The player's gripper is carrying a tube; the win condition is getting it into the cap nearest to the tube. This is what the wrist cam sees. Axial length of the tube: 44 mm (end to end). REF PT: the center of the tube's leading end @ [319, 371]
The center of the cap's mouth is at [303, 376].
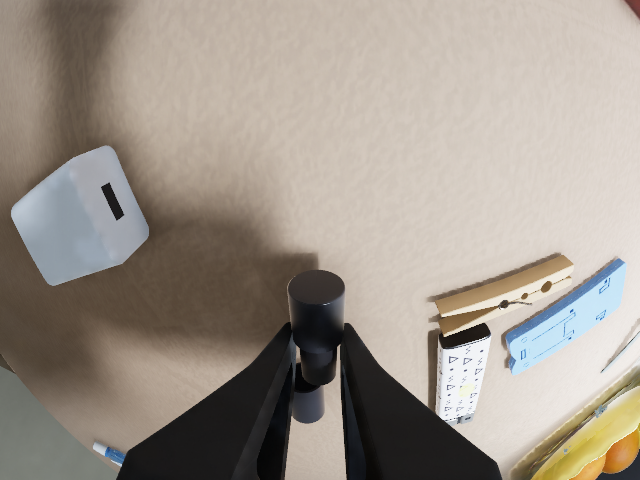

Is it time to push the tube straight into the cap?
Not yet. Shift the tube 0.0064 m left and 0.0069 m away from the camera. Then slide it straight in.

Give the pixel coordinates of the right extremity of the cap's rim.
[321, 375]

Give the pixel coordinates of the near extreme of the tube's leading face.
[320, 385]

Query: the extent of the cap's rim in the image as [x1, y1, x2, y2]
[286, 363, 321, 391]

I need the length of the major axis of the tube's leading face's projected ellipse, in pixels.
35

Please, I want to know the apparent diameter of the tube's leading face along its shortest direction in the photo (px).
27

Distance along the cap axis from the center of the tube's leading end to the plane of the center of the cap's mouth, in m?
0.0119 m

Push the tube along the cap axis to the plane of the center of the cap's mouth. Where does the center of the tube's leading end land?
[319, 388]
